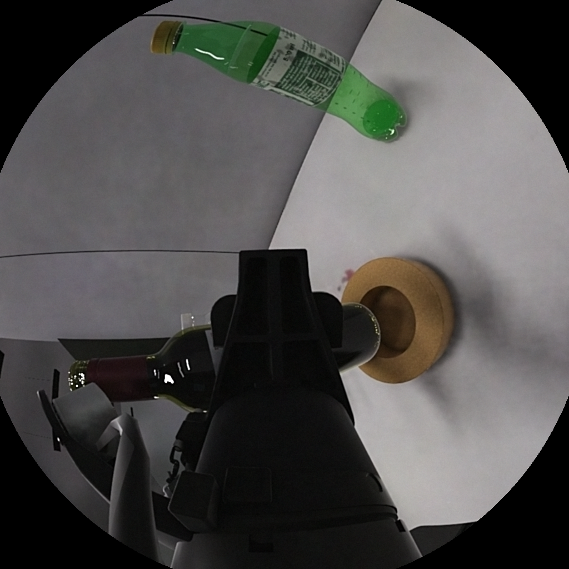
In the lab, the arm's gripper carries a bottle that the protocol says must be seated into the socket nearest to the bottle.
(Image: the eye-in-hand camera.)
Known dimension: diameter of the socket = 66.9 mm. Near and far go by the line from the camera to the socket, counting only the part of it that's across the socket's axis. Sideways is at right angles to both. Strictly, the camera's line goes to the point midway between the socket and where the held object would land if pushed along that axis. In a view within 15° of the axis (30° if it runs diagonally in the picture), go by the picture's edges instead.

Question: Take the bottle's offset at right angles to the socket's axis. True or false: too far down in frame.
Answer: True

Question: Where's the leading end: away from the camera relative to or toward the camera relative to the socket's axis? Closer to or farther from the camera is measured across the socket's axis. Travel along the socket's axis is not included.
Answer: Away

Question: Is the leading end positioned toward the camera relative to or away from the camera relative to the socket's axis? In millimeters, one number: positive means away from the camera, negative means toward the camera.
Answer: 28.1

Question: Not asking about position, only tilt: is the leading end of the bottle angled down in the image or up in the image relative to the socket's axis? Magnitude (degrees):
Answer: Up, 2 degrees

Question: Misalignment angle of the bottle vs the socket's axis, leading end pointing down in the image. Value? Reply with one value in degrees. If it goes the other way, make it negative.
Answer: -2

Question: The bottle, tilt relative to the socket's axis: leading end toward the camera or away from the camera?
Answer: Toward

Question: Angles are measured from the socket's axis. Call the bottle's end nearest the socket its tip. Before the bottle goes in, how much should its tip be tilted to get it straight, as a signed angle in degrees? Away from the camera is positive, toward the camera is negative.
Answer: +2°
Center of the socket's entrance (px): [383, 322]
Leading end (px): [358, 332]
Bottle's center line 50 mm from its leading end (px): [318, 344]
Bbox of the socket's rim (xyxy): [356, 285, 415, 358]
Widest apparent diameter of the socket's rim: 73 px
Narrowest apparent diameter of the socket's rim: 59 px
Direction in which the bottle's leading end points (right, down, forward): [0.88, -0.07, 0.47]
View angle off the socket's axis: 35 degrees
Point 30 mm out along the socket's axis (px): [362, 328]
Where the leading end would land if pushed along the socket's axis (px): [361, 331]
